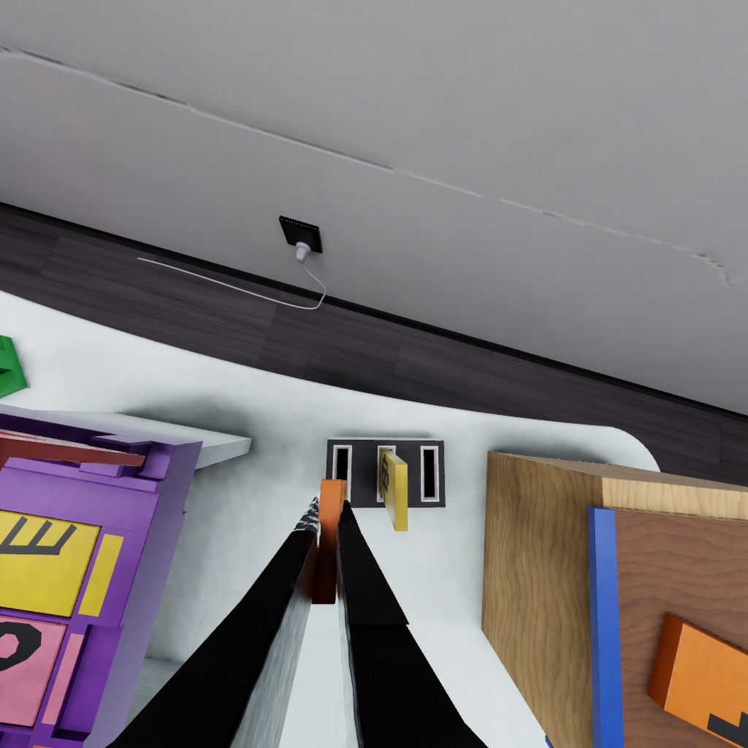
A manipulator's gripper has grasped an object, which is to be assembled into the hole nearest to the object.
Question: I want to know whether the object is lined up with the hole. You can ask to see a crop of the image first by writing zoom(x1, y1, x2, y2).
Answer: zoom(170, 418, 500, 748)
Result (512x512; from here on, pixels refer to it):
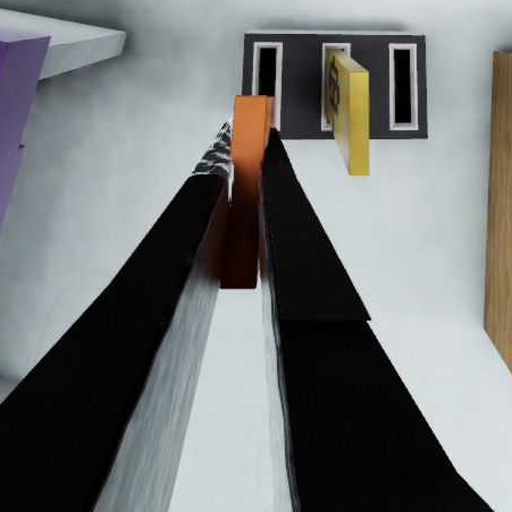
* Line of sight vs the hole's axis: 10.5 degrees
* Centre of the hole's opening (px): (266, 85)
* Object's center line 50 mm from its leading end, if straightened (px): (258, 196)
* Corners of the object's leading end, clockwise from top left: (259, 95), (276, 96), (271, 189), (253, 189)
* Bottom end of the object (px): (265, 141)
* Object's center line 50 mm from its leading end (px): (257, 157)
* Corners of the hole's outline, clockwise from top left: (257, 45), (279, 46), (276, 126), (254, 126)
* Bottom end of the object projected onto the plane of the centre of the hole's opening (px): (268, 117)
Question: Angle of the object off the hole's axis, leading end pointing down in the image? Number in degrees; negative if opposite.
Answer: 11.6
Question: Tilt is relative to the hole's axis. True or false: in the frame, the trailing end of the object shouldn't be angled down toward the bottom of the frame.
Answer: False
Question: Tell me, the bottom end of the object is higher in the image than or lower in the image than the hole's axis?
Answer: Lower
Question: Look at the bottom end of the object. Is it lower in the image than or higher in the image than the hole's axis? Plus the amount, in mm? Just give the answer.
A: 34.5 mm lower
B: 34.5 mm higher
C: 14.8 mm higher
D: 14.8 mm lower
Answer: D
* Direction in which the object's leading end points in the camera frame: [-0.07, 0.36, 0.93]
